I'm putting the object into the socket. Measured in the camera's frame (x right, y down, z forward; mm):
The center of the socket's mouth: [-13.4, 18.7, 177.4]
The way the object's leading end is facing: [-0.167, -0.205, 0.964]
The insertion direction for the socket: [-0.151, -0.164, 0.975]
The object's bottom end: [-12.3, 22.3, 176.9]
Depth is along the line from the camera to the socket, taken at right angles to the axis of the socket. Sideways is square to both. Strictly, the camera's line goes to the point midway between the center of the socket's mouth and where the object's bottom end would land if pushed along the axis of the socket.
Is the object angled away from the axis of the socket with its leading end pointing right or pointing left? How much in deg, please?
0 deg

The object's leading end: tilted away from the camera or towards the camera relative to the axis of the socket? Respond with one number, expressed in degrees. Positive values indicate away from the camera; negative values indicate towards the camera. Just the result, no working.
-3

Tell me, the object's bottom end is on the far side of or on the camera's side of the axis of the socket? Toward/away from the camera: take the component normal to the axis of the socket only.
far side

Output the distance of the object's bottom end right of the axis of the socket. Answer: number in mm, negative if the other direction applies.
0.0
